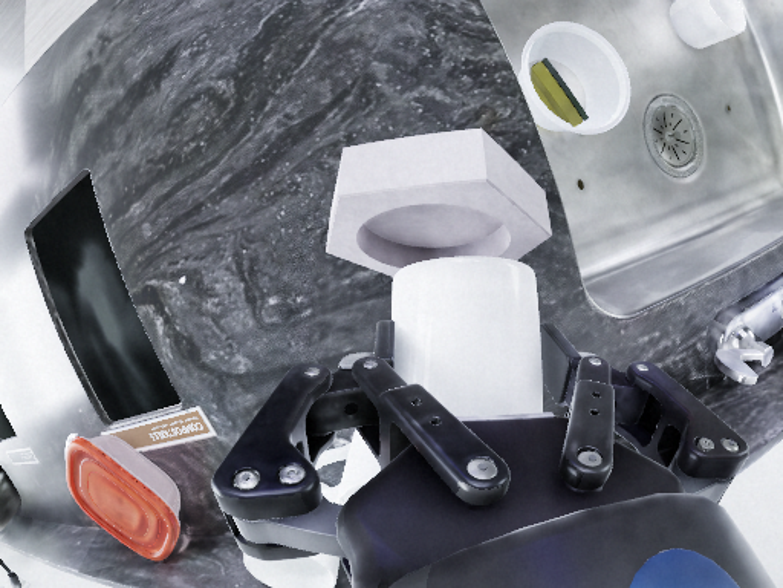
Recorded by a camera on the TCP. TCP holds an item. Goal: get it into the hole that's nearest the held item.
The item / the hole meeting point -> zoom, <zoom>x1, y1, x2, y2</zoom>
<zoom>260, 80, 610, 430</zoom>
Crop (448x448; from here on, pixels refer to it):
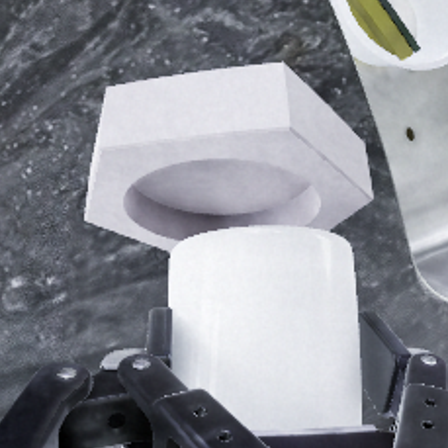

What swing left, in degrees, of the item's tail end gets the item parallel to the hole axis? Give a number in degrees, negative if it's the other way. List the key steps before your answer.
Leading end at (260, 249)
50 mm back along its center line: (263, 388)
If it were straight, that would be at (261, 388)
The difference has a component of 2.5 px right
At about 2.87 px/mm, that's 2.5 / 2.87 = 0.9 mm
Its tail end leans asin(0.9 / 50) = 1° that way, so its leading end points left
Answer: 1

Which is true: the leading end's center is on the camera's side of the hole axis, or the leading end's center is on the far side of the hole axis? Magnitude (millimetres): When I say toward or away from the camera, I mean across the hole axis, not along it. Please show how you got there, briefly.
Leading end at (260, 249), hole at (221, 210)
Gap along the axis ≈ 10.7 mm
Pushed straight in, it lands at (260, 223)
Its miss has a component of 13.5 px away from the camera
Scale that way ≈ 1.14 px/mm
Offset = 13.5 / 1.14 = 11.8 mm
Answer: Far side, 11.8 mm

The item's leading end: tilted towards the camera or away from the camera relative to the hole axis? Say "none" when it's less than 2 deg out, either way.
Towards

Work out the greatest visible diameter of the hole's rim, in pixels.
197 px

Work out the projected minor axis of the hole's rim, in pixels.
86 px

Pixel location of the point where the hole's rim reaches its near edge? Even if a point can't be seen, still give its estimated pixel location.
(215, 158)

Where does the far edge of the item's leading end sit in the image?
(257, 268)

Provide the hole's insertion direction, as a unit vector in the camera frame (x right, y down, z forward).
[0.04, -0.95, 0.30]
